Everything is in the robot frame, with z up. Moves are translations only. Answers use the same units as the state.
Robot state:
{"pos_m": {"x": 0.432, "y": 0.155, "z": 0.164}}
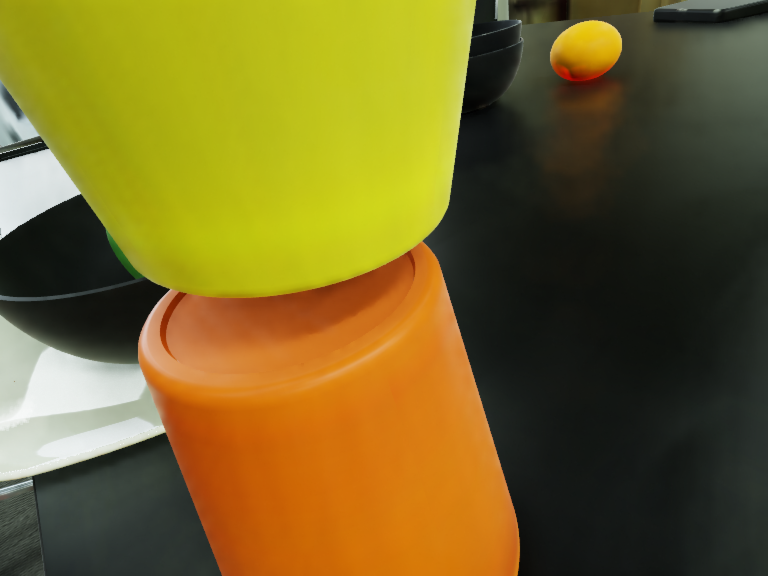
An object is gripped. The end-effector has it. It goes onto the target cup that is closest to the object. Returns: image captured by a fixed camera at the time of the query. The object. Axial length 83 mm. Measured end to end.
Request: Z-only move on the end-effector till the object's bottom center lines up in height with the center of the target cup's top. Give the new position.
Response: {"x": 0.432, "y": 0.155, "z": 0.153}
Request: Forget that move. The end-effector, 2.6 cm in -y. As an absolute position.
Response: {"x": 0.432, "y": 0.129, "z": 0.164}
